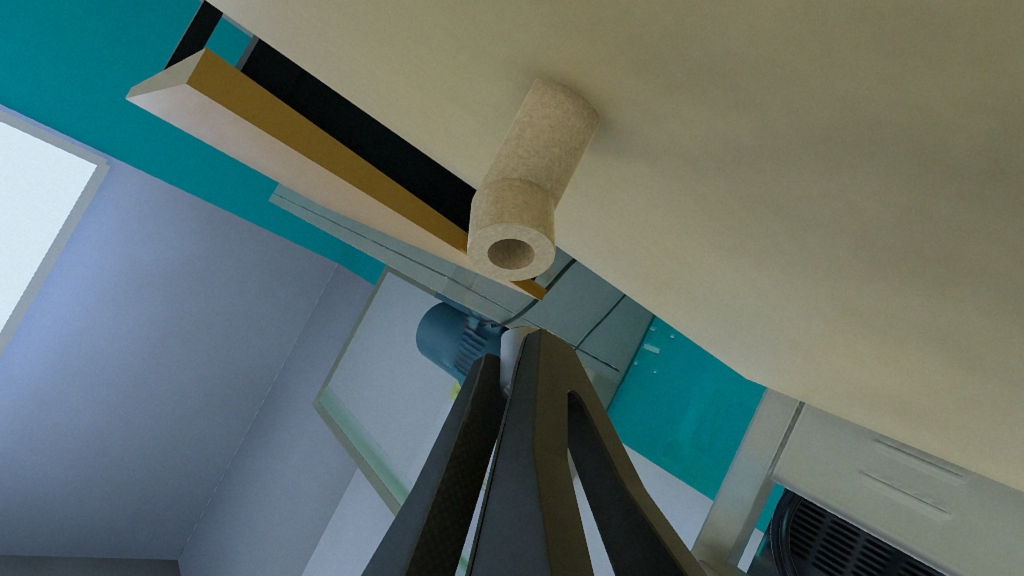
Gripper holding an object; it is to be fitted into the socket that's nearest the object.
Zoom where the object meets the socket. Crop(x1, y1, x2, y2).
crop(410, 190, 620, 400)
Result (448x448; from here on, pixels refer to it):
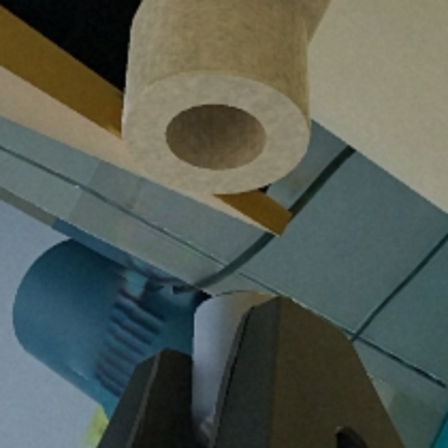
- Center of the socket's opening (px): [216, 138]
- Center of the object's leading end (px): [246, 313]
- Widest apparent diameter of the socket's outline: 102 px
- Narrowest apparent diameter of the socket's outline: 66 px
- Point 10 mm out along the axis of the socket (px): [214, 200]
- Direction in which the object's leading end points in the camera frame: [0.01, -0.81, 0.58]
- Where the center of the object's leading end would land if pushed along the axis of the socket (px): [248, 132]
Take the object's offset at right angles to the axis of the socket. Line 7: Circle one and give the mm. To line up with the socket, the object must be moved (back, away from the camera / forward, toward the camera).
Back, away from the camera, 1 mm
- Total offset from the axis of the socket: 4 mm
